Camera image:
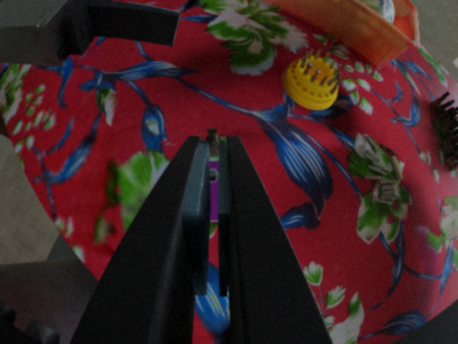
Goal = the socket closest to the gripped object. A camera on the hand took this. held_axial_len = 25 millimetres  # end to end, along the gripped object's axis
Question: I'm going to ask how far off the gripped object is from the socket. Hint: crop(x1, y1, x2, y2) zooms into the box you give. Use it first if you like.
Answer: crop(150, 120, 250, 220)
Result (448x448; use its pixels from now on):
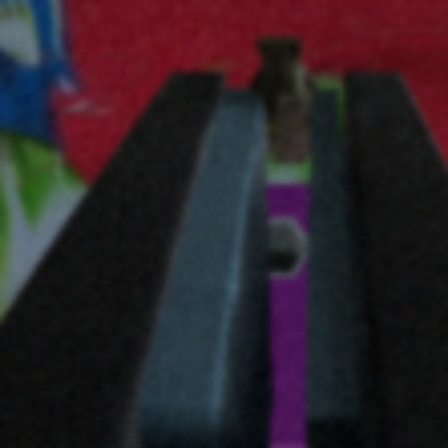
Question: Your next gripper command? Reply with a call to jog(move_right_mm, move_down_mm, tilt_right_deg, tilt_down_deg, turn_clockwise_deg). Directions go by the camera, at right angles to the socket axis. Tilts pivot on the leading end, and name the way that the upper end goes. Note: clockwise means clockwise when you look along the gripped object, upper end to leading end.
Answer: jog(-2.7, 1.0, 0, -5, 0)
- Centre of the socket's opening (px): (276,247)
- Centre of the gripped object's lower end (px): (289,145)
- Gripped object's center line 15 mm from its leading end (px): (283,90)
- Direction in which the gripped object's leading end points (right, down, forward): [-0.04, 0.17, 0.98]
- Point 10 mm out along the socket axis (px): (271,226)
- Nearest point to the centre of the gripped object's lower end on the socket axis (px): (258,155)
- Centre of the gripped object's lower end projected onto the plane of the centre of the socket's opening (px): (298,239)
